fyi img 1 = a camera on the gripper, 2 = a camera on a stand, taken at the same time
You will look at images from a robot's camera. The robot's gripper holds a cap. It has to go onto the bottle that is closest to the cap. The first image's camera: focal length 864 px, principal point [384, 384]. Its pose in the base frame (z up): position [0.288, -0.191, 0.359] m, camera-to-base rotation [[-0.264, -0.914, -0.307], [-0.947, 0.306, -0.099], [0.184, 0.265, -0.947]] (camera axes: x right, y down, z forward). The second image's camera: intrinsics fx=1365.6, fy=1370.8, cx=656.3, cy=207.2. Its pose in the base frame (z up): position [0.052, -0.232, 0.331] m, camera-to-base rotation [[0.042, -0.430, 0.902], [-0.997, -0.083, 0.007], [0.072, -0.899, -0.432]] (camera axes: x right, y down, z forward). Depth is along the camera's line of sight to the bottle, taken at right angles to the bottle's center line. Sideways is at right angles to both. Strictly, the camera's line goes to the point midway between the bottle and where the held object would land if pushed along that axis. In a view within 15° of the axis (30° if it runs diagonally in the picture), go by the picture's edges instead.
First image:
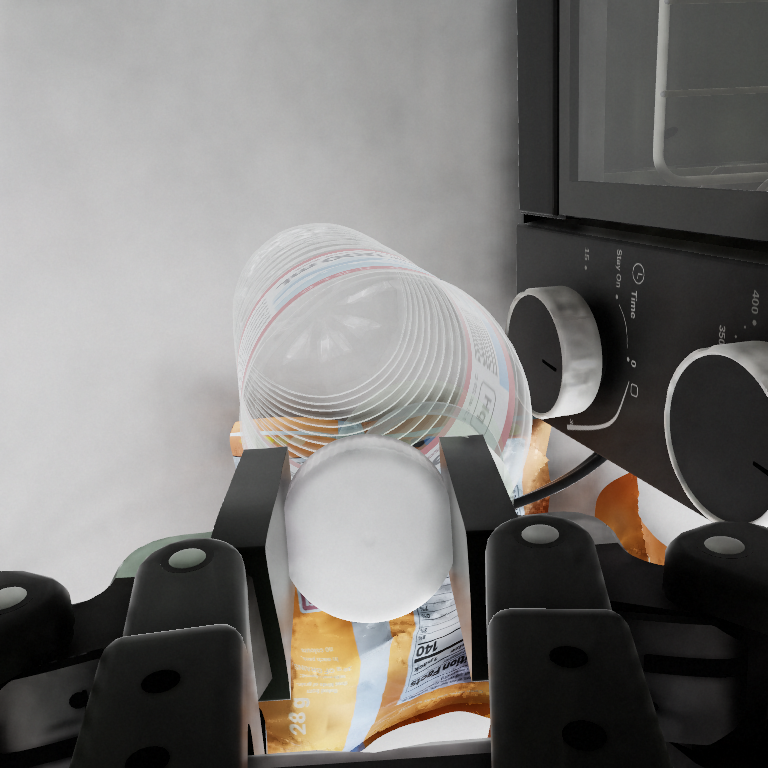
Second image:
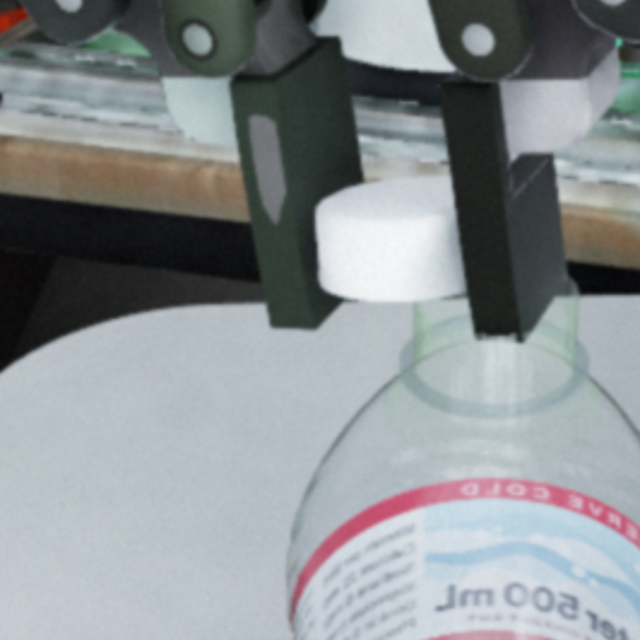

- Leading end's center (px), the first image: [367, 518]
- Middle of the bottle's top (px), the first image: [428, 480]
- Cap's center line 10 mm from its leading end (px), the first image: [368, 536]
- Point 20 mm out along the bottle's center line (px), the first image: [458, 529]
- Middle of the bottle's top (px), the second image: [495, 357]
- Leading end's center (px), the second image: [414, 271]
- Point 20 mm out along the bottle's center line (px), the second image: [497, 237]
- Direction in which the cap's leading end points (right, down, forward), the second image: [0.02, 0.97, 0.25]
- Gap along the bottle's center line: 11.9 mm
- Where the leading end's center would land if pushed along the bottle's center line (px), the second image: [415, 341]
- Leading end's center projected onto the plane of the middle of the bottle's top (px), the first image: [356, 489]
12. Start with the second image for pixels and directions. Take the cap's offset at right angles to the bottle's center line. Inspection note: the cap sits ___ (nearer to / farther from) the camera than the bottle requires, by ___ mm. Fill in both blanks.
Farther from, 4.7 mm
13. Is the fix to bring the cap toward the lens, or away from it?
Toward the lens, 4.7 mm.
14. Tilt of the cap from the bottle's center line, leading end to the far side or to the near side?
Near side
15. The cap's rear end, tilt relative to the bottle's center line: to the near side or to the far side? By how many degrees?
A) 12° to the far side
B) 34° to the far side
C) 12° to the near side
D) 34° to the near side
A
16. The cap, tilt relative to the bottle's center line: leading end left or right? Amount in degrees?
Right, 4°
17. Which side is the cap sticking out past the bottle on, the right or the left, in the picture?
left
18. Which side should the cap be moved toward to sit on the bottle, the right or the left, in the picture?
right
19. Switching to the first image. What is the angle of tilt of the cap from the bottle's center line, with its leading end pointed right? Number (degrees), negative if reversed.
4
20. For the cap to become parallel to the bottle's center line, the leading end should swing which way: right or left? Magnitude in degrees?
Left, 4°
